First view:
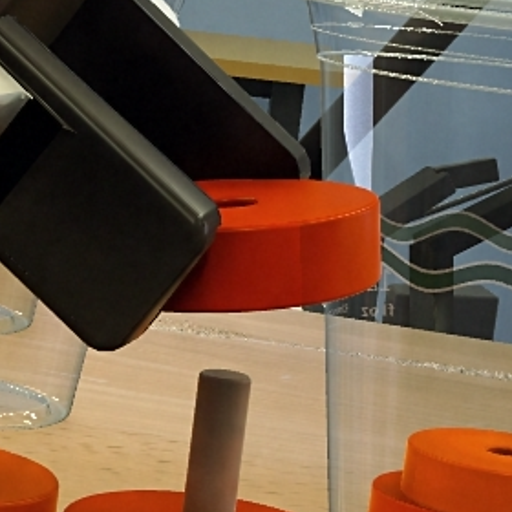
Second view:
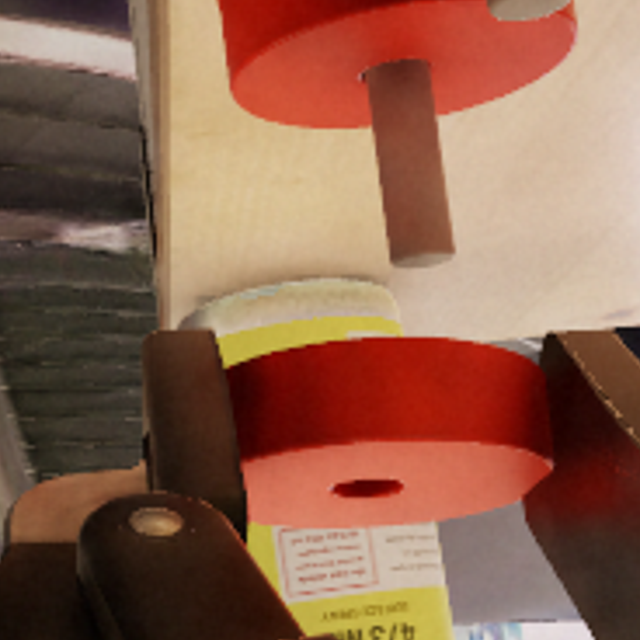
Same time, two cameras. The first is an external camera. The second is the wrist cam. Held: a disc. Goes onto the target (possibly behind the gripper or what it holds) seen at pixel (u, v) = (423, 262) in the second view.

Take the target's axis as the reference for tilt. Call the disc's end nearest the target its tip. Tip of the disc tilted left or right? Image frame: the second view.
Right

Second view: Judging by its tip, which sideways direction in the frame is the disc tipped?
Right

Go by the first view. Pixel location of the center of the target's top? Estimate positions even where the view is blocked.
(225, 373)

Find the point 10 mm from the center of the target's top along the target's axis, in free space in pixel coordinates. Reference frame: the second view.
(436, 355)

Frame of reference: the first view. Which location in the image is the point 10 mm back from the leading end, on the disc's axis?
(228, 203)

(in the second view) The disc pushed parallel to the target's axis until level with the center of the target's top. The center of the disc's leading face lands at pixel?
(348, 272)

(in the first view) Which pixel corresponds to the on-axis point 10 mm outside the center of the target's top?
(235, 297)

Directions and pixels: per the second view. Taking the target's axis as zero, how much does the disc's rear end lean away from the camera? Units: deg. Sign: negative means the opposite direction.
-9

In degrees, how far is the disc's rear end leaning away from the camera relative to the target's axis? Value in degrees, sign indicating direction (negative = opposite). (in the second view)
-9

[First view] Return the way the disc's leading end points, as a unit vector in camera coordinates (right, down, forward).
[0.05, 0.97, 0.23]

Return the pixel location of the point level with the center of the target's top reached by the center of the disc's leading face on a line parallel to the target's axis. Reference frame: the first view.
(219, 385)

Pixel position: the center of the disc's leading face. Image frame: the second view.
(364, 394)

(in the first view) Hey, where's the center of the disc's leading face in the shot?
(231, 282)

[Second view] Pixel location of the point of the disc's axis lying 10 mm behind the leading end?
(371, 487)
